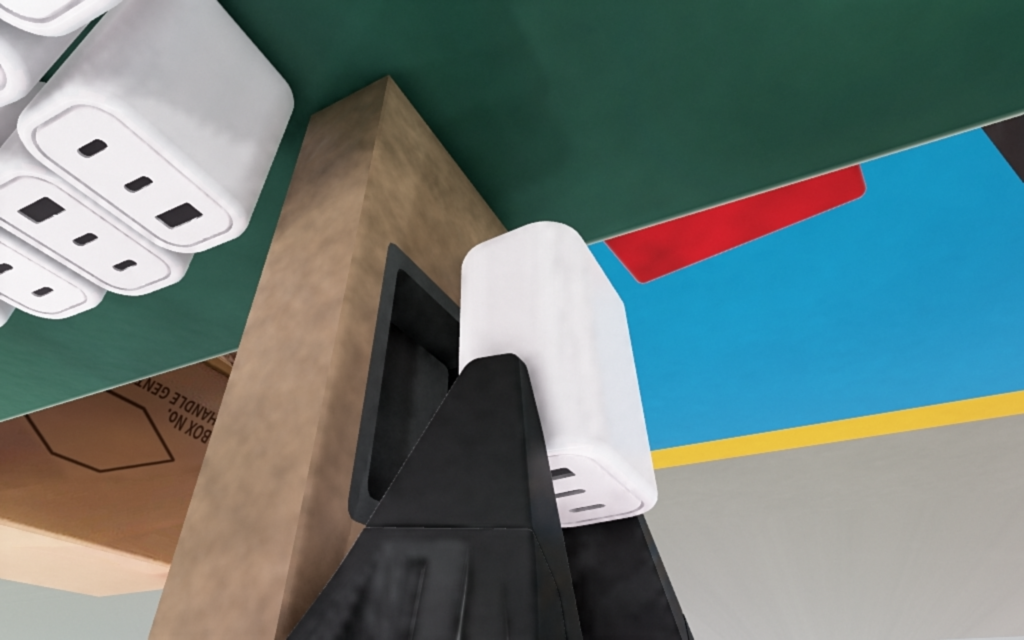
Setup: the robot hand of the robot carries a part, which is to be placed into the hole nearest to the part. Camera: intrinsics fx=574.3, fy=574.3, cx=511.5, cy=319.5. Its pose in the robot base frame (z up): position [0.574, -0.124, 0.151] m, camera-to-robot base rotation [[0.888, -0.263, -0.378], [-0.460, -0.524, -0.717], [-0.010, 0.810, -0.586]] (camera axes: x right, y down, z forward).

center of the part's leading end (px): [496, 395]
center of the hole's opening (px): [445, 409]
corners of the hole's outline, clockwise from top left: [398, 265], [494, 356], [491, 549], [365, 495]
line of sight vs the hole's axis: 59°
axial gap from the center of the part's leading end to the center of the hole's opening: 15 mm
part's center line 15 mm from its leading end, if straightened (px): [556, 380]
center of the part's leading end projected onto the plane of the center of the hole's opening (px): [440, 408]
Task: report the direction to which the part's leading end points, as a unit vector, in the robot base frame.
[-1.00, -0.01, 0.03]
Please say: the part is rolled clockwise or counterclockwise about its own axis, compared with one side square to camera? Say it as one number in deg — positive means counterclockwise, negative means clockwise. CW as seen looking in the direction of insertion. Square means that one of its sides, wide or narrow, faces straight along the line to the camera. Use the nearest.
-31
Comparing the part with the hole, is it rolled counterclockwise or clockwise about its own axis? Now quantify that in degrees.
0°
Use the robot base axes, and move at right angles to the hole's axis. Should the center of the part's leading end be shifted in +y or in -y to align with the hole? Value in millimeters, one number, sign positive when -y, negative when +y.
2
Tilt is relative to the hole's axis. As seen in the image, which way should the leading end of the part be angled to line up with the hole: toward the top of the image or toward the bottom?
top
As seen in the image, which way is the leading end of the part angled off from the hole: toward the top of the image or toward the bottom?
bottom
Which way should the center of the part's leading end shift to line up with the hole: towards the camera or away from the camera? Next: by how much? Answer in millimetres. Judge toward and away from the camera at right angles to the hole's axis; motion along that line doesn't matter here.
2 mm away
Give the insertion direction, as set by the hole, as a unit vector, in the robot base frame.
[-1.00, 0.00, 0.00]
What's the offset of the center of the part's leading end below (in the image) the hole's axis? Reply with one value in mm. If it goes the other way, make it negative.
0
